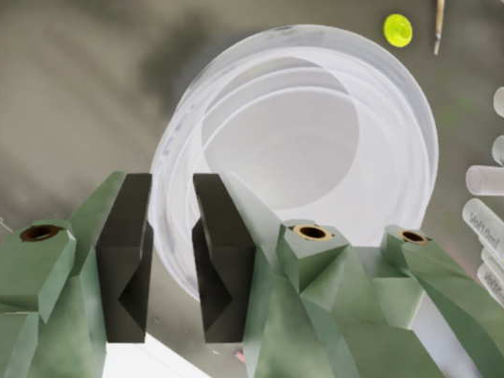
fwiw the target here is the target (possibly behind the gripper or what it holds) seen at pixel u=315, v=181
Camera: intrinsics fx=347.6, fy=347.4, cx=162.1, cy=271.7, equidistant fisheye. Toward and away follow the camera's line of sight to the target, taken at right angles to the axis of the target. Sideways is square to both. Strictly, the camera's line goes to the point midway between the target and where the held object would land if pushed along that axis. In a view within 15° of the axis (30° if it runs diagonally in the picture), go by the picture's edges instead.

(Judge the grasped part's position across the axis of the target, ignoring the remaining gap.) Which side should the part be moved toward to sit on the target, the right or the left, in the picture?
right
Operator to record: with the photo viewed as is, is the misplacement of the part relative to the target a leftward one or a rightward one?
Leftward
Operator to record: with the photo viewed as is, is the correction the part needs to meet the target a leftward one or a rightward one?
Rightward
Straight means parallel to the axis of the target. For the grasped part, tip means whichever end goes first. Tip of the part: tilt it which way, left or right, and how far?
6.2° to the right
